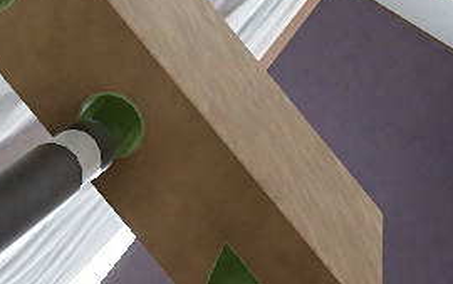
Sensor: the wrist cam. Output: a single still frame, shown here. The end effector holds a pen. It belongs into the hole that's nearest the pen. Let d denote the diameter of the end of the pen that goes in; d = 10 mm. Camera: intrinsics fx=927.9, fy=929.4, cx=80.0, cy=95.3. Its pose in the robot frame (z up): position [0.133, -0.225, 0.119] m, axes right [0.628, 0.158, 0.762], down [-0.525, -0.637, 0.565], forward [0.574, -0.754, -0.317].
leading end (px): (90, 144)
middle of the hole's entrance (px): (110, 125)
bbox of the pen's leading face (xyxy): [64, 116, 117, 171]
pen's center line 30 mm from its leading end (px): (18, 199)
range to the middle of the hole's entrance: 16.2 cm
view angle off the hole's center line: 26°
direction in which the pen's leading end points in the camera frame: [0.35, -0.22, 0.91]
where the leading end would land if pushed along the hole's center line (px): (95, 138)
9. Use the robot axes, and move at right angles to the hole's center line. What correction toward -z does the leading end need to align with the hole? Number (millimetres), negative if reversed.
-1.2
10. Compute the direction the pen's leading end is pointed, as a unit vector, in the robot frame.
[0.86, -0.49, -0.14]
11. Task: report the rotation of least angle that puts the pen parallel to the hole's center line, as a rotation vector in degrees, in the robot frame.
[3, 4, 3]
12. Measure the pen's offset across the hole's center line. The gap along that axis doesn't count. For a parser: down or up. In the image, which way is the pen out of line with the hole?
down
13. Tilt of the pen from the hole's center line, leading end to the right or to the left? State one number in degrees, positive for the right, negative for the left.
3
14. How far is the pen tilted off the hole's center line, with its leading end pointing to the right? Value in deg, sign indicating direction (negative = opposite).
3
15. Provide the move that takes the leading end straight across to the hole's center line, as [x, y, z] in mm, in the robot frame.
[1.9, 3.1, 1.2]
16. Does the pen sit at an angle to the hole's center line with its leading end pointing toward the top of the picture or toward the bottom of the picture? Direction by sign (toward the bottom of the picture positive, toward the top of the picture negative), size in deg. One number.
5
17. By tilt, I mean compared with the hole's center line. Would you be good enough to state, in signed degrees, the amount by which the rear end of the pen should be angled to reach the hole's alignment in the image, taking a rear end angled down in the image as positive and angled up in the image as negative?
+5°
